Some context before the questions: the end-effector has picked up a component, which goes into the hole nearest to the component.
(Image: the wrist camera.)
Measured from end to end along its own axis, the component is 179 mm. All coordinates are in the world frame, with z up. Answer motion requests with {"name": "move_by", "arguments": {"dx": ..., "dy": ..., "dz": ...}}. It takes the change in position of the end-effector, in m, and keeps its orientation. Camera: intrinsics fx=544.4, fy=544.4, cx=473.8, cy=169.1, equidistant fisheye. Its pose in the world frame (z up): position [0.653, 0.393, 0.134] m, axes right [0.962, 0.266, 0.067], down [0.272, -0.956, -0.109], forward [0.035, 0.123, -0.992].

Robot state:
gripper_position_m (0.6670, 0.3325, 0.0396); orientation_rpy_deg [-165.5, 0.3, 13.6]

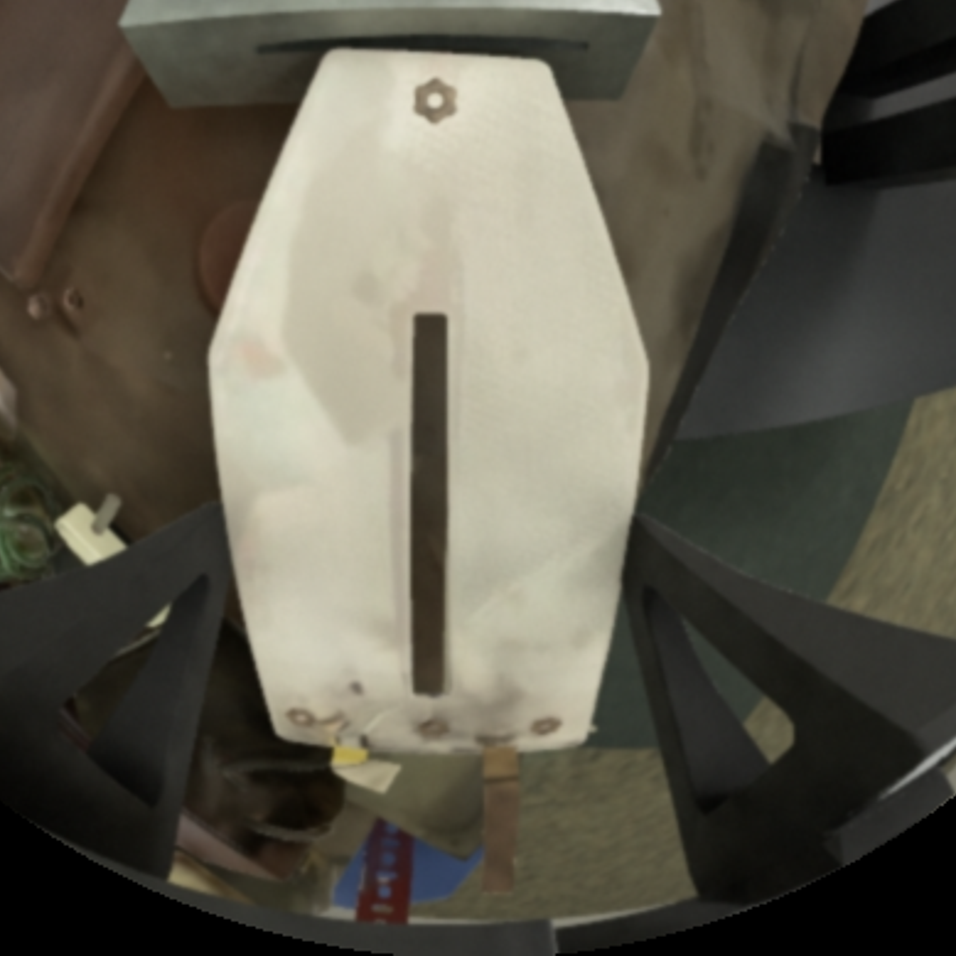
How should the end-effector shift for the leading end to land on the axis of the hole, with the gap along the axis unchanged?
{"name": "move_by", "arguments": {"dx": -0.0022, "dy": -0.0006, "dz": 0.0002}}
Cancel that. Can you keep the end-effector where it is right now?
{"name": "move_by", "arguments": {"dx": 0.0000, "dy": 0.0000, "dz": 0.0000}}
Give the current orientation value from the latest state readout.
[-165.5, 0.3, 13.6]
